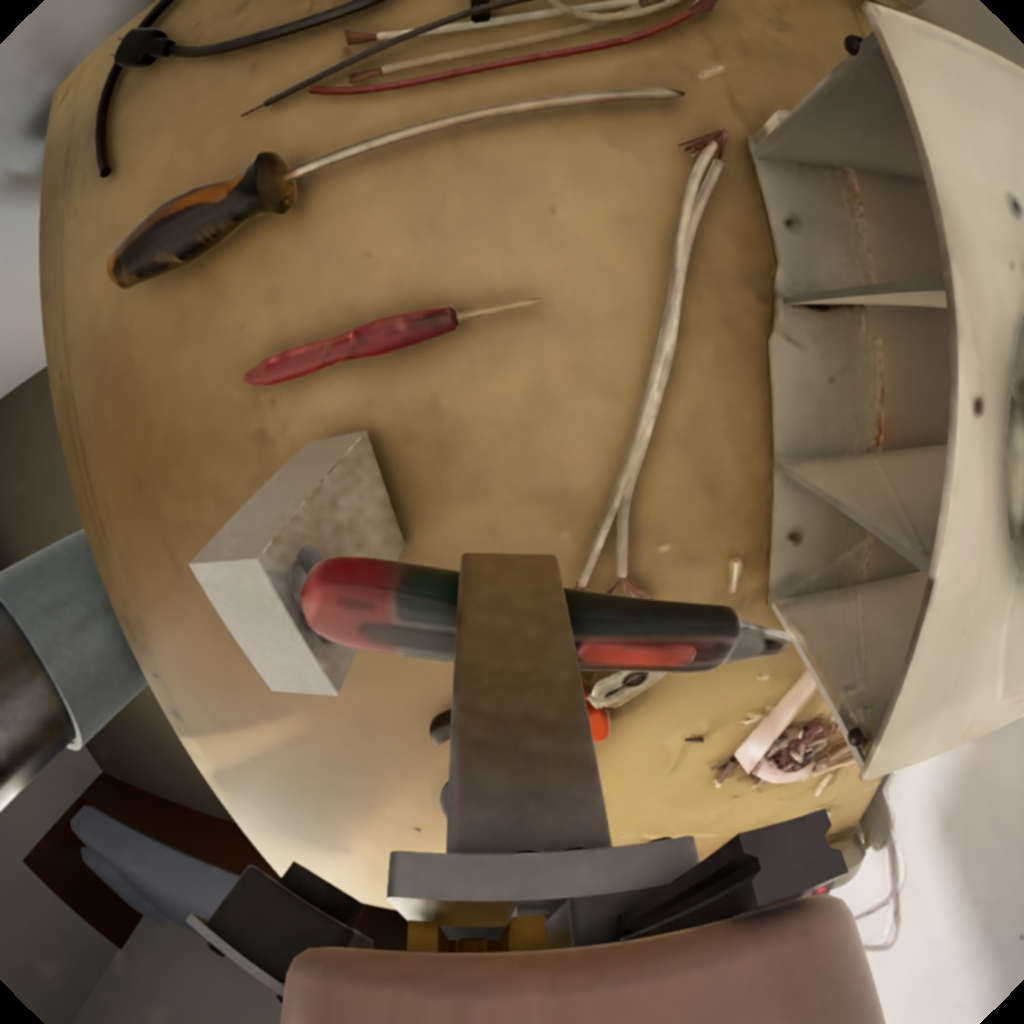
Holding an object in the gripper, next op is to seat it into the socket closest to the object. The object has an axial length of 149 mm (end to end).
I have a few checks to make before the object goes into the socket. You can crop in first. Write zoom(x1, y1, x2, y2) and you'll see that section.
zoom(190, 340, 670, 820)
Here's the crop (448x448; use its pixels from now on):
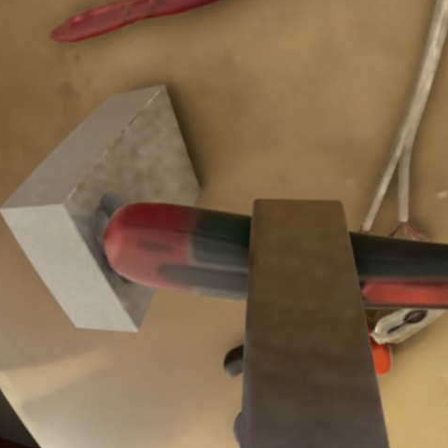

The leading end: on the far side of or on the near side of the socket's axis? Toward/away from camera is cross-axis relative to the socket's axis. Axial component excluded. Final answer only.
near side

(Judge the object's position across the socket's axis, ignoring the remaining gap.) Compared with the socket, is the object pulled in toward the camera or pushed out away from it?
Pulled in

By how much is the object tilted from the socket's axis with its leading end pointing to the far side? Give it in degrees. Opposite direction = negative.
-10

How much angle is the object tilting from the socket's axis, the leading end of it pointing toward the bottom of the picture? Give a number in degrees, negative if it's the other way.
-11

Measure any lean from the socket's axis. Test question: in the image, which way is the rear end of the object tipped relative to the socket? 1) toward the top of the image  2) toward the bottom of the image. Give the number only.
2
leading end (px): (114, 239)
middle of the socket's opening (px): (120, 239)
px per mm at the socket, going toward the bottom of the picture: 2.9
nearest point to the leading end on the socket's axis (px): (126, 238)
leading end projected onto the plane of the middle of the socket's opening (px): (107, 239)
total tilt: 15°
